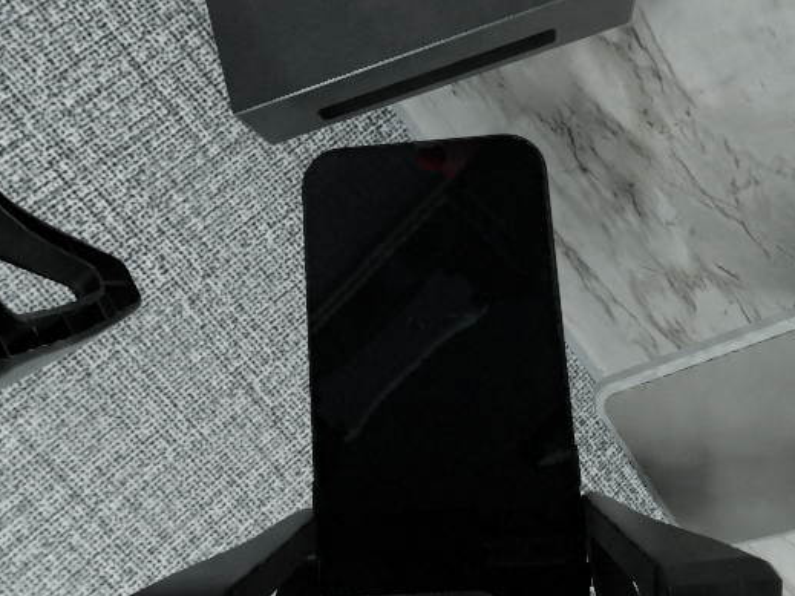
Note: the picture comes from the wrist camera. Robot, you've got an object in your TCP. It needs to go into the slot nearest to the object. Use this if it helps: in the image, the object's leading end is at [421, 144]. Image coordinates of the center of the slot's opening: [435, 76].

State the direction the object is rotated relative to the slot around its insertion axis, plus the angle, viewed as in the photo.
clockwise, 8.0°
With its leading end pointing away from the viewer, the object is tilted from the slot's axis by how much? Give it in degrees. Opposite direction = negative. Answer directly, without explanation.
1.8
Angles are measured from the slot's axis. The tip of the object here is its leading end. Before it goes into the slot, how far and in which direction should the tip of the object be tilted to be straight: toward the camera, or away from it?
1.8° toward the camera
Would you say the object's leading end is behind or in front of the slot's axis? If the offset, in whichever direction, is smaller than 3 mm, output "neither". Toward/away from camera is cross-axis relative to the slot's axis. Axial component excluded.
Behind
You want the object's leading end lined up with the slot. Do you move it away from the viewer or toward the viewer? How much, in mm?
5.9 mm toward
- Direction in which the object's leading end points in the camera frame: [-0.07, -0.98, 0.17]
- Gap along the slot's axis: 16.2 mm
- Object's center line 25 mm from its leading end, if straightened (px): [443, 223]
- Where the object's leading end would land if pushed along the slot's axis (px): [407, 94]
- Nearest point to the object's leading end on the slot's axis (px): [450, 127]
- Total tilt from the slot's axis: 11.2°
